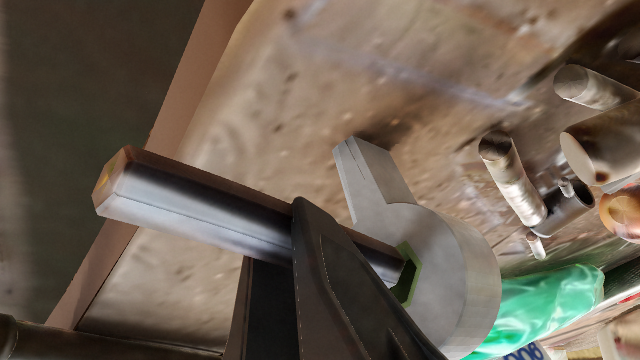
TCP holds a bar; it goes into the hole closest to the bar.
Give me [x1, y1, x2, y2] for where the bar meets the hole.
[270, 160, 470, 360]
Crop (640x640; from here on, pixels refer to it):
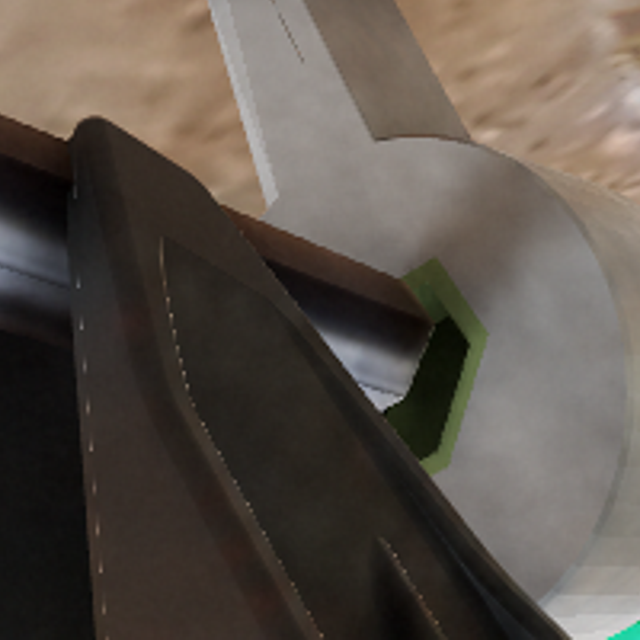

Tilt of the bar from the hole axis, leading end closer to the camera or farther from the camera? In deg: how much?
Closer, 3°

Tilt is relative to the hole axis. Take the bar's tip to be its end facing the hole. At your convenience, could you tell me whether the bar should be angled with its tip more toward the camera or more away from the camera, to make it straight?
Away

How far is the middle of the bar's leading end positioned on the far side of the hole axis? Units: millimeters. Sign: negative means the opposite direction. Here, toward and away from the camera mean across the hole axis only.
0.0

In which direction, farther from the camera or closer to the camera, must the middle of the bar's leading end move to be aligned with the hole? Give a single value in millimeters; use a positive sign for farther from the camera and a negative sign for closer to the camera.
0.0

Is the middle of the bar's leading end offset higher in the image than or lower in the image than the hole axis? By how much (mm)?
Higher, 2.5 mm

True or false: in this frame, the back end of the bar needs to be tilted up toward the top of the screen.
False

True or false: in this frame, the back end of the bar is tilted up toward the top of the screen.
True
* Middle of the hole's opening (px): (392, 388)
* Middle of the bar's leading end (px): (382, 359)
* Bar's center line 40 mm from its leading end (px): (69, 254)
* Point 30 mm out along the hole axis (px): (180, 358)
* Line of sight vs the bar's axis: 38°
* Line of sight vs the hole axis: 34°
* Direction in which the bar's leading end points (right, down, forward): [0.68, 0.31, 0.67]
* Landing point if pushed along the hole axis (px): (396, 361)
